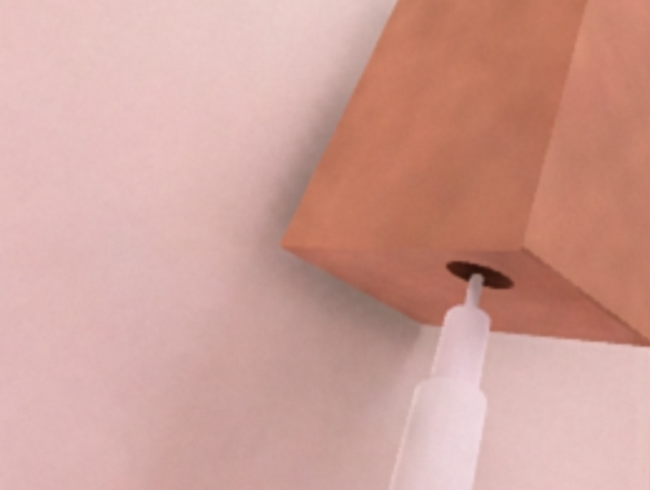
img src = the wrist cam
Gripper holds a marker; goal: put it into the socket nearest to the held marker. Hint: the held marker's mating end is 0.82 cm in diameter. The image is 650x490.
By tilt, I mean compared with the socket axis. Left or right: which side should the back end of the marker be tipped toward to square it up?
Left
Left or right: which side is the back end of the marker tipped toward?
Right
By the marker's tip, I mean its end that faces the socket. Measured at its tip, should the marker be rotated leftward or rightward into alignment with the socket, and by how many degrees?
Rightward, 4°
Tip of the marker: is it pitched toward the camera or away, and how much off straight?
Away, 20°
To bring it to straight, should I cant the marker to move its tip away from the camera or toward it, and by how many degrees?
Tip toward the camera, 20°
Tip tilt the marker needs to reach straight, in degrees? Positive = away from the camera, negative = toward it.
-20°
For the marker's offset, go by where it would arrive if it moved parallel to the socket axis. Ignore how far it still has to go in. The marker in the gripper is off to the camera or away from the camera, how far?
To the camera, 5 mm.
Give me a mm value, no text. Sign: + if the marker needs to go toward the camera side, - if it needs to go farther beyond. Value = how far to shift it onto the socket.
-5
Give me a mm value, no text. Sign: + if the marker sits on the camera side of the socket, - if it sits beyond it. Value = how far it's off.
5
